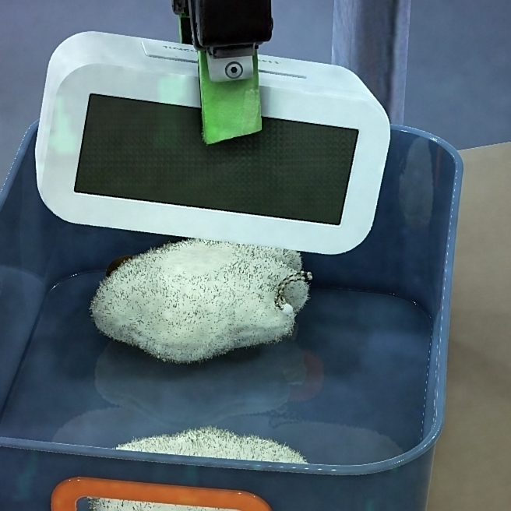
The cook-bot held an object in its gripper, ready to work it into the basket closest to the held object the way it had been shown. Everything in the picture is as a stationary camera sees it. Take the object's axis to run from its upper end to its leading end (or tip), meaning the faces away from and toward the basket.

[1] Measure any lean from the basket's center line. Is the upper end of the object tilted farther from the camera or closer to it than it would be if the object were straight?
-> farther
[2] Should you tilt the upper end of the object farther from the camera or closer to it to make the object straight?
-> closer
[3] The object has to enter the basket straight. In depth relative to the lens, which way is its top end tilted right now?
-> Away from the lens
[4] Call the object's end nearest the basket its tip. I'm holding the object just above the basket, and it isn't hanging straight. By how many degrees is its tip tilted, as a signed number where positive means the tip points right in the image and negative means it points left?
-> -9°
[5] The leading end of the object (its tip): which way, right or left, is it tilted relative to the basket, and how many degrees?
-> Left, 9°
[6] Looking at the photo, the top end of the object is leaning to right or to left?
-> right
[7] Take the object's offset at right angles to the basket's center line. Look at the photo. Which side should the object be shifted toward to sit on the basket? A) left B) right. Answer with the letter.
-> B
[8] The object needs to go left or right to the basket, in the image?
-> Right
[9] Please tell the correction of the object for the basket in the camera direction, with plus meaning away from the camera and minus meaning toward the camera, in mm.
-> -3.8 mm
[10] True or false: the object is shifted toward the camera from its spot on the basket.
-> False
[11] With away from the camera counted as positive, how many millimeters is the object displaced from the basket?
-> 3.8 mm
